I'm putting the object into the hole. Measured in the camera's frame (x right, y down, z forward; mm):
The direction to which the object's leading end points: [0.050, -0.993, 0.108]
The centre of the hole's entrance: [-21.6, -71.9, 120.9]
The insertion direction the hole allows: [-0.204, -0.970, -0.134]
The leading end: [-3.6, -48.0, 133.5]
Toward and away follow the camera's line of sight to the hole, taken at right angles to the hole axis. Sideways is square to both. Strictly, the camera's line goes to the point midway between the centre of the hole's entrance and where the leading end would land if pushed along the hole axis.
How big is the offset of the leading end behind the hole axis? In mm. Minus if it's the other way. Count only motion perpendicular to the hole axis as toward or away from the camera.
+8.8
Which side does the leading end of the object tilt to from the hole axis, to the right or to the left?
Right
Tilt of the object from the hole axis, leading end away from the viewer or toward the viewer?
Away
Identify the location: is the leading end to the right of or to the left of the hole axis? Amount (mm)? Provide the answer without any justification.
Right, 12.7 mm
